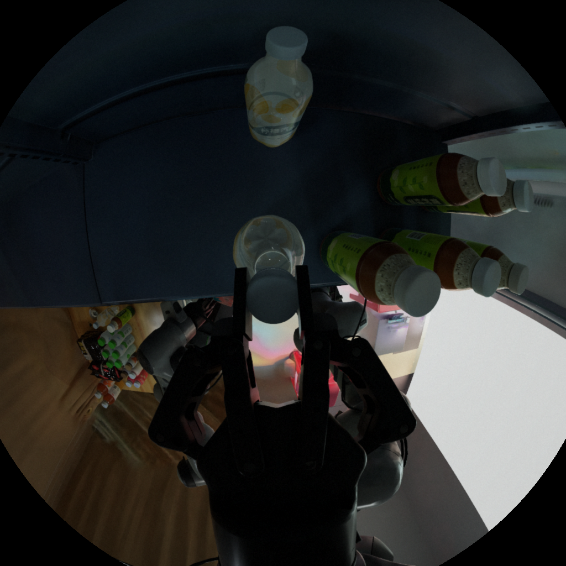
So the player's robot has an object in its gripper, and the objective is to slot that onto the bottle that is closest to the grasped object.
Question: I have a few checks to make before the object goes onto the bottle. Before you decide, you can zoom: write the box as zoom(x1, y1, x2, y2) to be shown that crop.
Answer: zoom(210, 210, 340, 340)
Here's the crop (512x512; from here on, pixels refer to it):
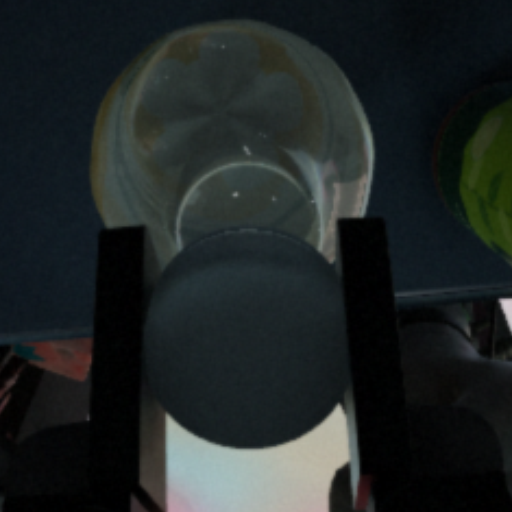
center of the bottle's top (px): [246, 233]
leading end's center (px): [249, 320]
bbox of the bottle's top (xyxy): [168, 156, 324, 307]
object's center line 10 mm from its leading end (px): [249, 344]
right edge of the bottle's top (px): [324, 221]
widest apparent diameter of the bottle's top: 157 px
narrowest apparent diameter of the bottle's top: 150 px
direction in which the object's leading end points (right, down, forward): [-0.03, -0.30, 0.95]
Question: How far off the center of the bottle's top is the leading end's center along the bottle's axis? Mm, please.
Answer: Unclear from nearly end-on: probably 0 to 13 mm. A look from the side would settle it.
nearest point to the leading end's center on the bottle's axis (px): [249, 249]
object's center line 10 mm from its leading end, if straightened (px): [253, 344]
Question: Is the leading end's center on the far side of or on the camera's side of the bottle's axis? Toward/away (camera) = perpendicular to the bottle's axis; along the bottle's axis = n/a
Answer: far side
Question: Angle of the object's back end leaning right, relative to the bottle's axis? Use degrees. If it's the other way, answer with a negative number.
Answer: -3
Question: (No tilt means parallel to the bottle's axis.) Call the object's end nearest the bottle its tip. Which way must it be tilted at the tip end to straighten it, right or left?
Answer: left
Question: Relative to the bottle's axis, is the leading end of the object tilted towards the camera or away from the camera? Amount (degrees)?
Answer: 1° away
